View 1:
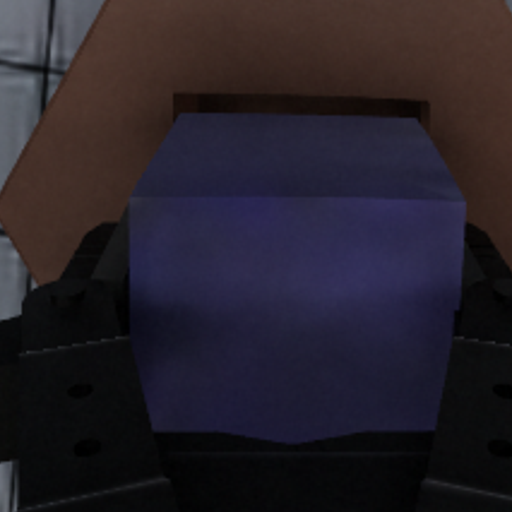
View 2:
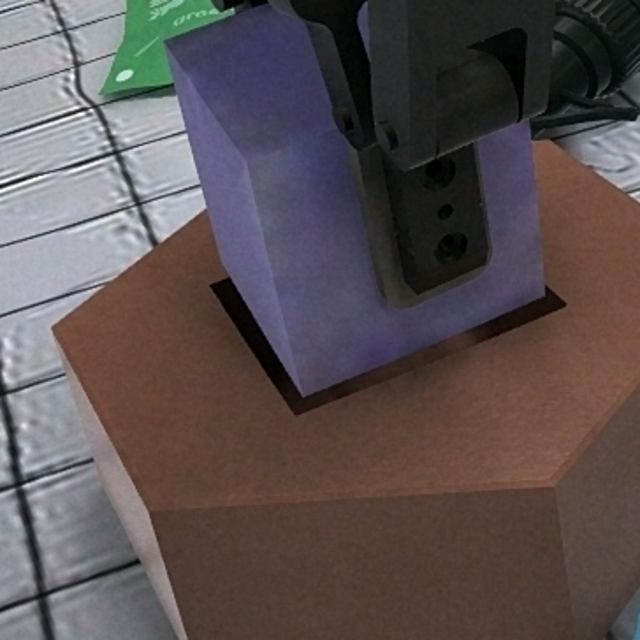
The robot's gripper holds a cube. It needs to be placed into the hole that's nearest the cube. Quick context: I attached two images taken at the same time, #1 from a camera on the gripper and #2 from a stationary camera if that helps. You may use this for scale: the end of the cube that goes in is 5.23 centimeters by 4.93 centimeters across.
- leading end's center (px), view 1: (295, 231)
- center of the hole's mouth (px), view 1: (297, 225)
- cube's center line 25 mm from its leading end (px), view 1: (298, 285)
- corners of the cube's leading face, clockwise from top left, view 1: (180, 111), (417, 117), (403, 344), (180, 340)
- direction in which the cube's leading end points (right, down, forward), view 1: [0.00, -0.19, 0.98]
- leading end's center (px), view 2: (373, 278)
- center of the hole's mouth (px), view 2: (376, 296)
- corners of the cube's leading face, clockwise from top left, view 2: (213, 263), (431, 176), (546, 295), (305, 398)
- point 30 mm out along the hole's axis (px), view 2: (350, 166)
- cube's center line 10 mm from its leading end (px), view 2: (365, 239)
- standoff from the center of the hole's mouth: 4 mm
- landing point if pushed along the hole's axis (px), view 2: (376, 295)
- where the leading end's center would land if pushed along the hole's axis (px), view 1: (296, 225)

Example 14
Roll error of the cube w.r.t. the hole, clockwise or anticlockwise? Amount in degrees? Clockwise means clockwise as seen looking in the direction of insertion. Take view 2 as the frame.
0°

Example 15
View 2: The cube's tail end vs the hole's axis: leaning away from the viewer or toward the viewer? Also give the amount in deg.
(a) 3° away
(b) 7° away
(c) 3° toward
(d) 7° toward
d

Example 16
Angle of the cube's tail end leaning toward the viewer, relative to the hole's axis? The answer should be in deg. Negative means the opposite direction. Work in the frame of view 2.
7

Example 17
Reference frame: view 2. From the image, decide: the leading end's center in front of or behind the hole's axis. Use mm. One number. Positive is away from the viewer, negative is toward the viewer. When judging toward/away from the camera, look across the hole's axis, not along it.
0
